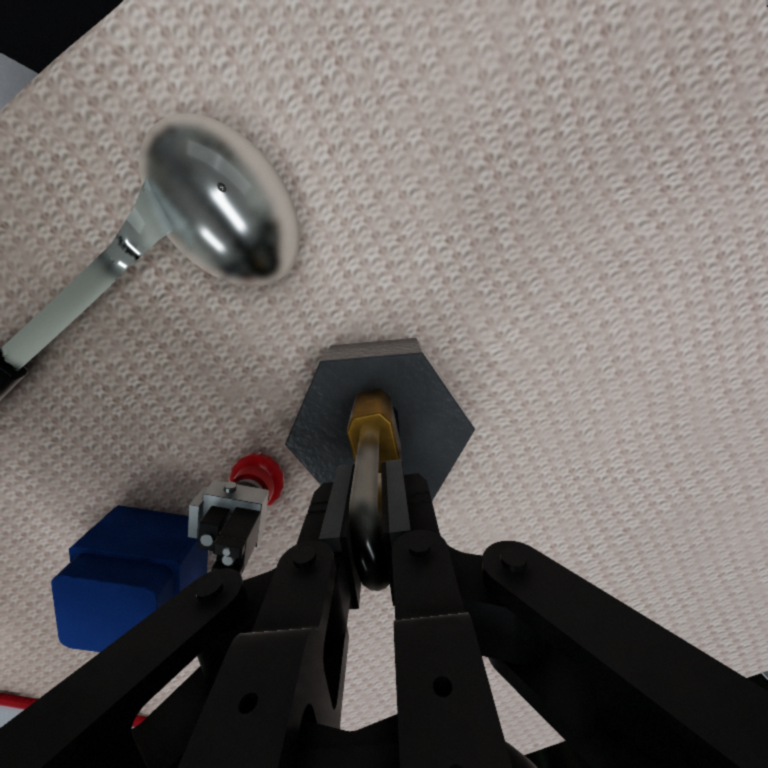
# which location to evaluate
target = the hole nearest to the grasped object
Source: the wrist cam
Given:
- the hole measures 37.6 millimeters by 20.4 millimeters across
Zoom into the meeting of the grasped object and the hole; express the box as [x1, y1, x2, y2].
[210, 340, 530, 660]
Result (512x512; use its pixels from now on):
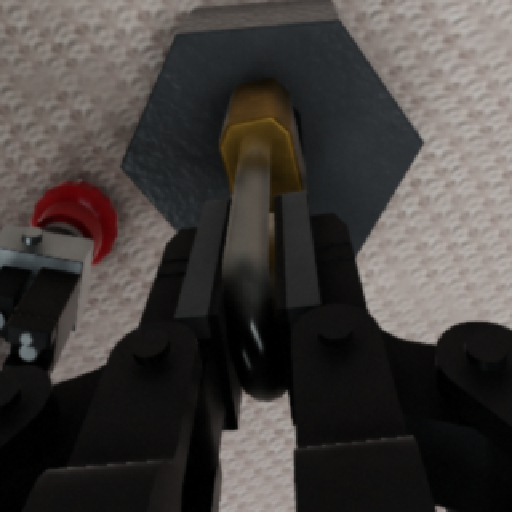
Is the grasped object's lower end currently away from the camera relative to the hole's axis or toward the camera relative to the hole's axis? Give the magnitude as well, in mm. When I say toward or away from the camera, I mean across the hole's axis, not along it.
toward, 8.4 mm
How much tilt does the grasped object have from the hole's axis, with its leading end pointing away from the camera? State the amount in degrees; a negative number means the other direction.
1
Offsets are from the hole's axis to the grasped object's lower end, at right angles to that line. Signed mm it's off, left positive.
1.3 mm
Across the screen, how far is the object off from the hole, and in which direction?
1.3 mm to the left
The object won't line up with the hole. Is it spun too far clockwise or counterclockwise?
It's spun 7° too far counterclockwise.
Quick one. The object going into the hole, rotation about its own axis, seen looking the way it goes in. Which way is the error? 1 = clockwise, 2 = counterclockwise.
2
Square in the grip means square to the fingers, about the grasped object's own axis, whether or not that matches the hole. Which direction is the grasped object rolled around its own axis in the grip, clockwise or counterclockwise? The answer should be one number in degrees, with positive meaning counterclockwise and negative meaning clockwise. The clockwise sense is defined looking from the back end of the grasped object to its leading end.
5
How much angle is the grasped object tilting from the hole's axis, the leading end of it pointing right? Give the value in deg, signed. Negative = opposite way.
0
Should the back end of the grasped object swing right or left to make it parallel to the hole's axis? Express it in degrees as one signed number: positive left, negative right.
0
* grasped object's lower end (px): [267, 134]
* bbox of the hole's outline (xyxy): [233, 99, 306, 209]
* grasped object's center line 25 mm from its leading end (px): [265, 172]
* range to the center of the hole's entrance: 18.1 cm
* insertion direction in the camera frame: [0.00, -0.31, 0.95]
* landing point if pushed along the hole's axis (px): [267, 131]
